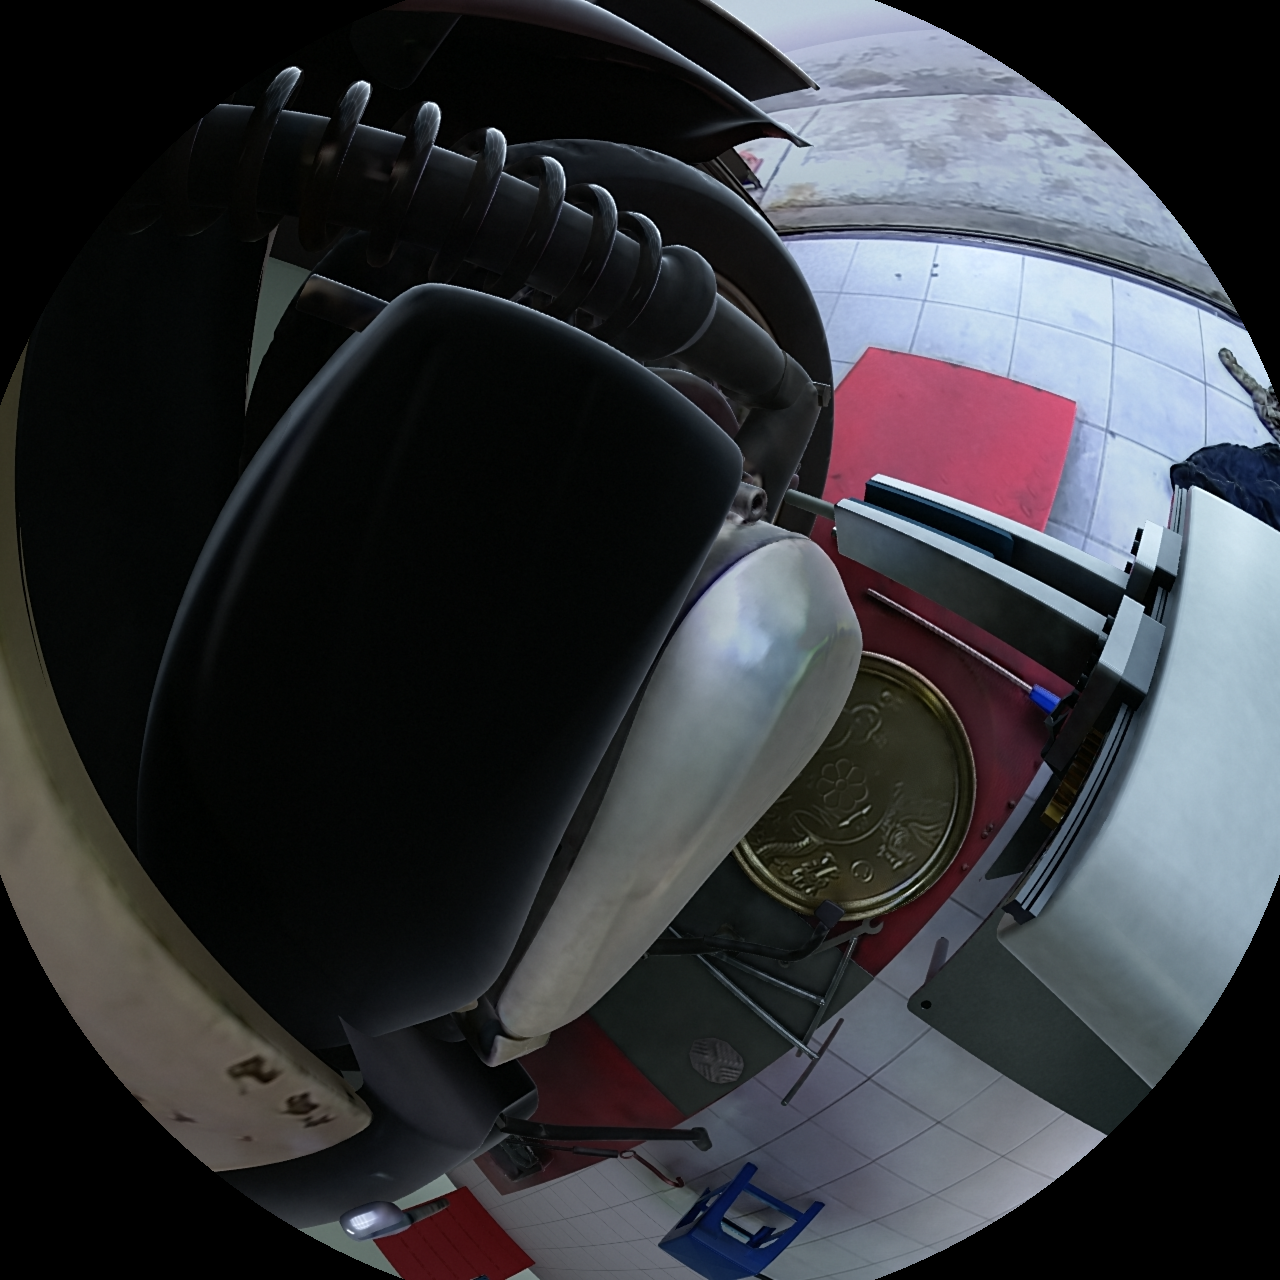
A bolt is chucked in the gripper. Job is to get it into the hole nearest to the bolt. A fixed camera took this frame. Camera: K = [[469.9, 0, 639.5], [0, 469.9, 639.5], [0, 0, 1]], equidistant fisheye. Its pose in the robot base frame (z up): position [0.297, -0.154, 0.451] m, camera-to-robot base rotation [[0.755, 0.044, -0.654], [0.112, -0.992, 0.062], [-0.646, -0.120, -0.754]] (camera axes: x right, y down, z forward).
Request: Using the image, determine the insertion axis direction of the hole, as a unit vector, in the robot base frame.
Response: [-0.91, 0.41, 0.00]

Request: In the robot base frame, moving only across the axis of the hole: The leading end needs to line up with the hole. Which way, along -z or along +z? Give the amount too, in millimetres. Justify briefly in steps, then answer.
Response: Move toward the bottom of the picture ≈ 8.2 mm, along [-0.41, -0.89, -0.20]
Move to the far side ≈ -2.4 mm, along [0.08, 0.18, -0.98]
z: 8.2 × -0.2 + -2.4 × -0.98 = 0.7 mm
Answer: 0.7 mm +z

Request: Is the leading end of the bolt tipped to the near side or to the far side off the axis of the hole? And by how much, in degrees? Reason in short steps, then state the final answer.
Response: Leading end at (788, 496)
20 mm back along its center line: (826, 509)
If it were straight, that would be at (831, 511)
The difference has a component of 4.4 px to the near side
At about 1.13 px/mm, that's 4.4 / 1.13 = 3.9 mm
Its rear end leans asin(3.9 / 20) = 11° that way, so its leading end points to the far side
Answer: 11 deg to the far side

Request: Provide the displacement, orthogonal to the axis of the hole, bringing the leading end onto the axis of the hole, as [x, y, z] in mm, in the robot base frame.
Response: [-3.5, -7.7, 0.7]

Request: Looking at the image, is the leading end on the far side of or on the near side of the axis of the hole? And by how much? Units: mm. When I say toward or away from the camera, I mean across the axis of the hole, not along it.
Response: 2.4 mm to the far side

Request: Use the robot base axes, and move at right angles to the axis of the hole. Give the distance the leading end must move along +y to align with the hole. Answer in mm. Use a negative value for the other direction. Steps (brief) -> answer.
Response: Move toward the bottom of the picture ≈ 8.2 mm, along [-0.41, -0.89, -0.20]
Move to the far side ≈ -2.4 mm, along [0.08, 0.18, -0.98]
y: 8.2 × -0.89 + -2.4 × 0.18 = -7.7 mm
Answer: -7.7

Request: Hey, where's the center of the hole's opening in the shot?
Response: (757, 506)

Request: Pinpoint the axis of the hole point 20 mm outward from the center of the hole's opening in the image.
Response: (797, 521)

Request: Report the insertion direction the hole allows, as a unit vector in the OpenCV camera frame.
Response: [-0.64, -0.45, 0.62]

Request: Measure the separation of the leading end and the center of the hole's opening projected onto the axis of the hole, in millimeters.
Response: 10.9

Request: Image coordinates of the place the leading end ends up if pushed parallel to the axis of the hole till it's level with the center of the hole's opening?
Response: (766, 488)

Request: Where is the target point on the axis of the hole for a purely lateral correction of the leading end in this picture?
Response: (778, 514)
